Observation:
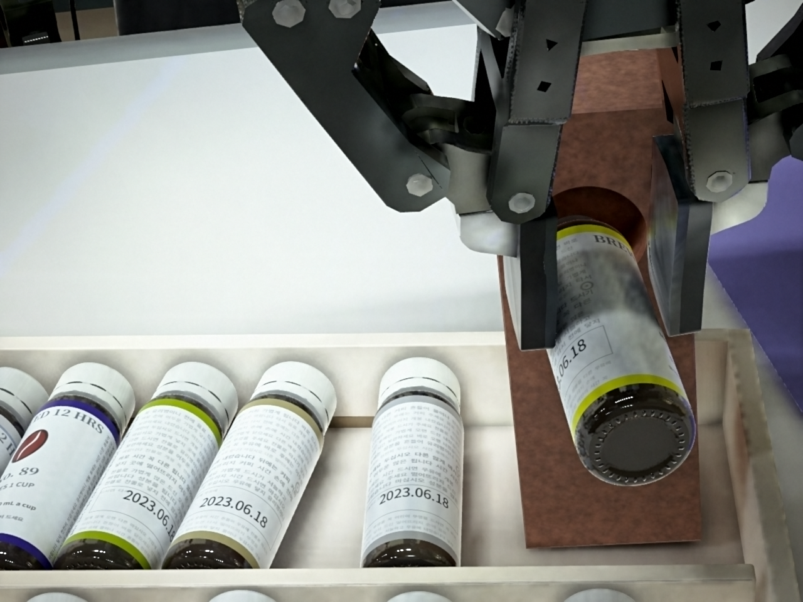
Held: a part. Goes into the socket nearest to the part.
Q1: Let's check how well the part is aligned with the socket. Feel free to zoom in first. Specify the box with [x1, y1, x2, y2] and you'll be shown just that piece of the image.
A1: [340, 70, 760, 490]
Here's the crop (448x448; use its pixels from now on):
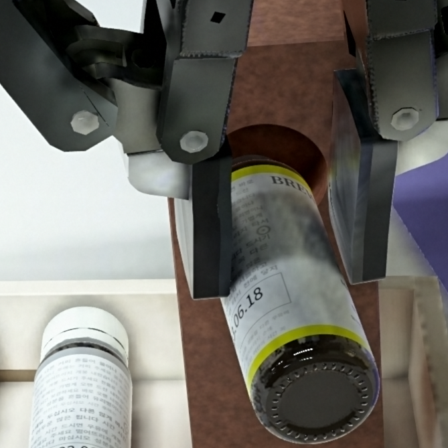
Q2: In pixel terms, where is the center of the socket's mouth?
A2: (264, 177)
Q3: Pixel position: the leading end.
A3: (247, 187)
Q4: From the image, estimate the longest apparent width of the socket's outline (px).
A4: 127
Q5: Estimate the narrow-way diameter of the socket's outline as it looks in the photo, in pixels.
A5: 106
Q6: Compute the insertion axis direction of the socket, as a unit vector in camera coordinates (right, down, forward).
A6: [0.05, -0.57, 0.82]
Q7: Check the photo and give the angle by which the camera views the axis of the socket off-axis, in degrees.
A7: 33
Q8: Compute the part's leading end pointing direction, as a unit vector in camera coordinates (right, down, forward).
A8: [-0.12, -0.58, 0.81]
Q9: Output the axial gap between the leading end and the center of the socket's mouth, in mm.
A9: 6.0
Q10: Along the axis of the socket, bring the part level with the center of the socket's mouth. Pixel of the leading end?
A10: (247, 171)
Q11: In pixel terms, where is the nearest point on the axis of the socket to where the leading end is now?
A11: (265, 193)
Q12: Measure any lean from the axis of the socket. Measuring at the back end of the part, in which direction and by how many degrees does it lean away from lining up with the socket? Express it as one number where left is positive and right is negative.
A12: -10°
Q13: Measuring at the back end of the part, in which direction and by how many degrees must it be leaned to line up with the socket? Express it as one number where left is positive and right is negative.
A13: +10°
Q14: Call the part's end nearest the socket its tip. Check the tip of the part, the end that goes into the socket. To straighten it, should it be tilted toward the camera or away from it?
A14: Away from it
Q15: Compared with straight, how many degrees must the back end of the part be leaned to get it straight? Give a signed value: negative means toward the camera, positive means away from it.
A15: -2°
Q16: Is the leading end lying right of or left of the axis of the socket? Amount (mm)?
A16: 3.5 mm left
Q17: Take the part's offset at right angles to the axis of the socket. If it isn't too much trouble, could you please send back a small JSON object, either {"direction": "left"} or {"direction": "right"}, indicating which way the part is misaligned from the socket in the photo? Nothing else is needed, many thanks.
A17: {"direction": "left"}
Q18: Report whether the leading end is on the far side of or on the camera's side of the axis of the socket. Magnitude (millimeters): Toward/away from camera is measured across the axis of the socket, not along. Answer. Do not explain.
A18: 1.8 mm to the camera's side
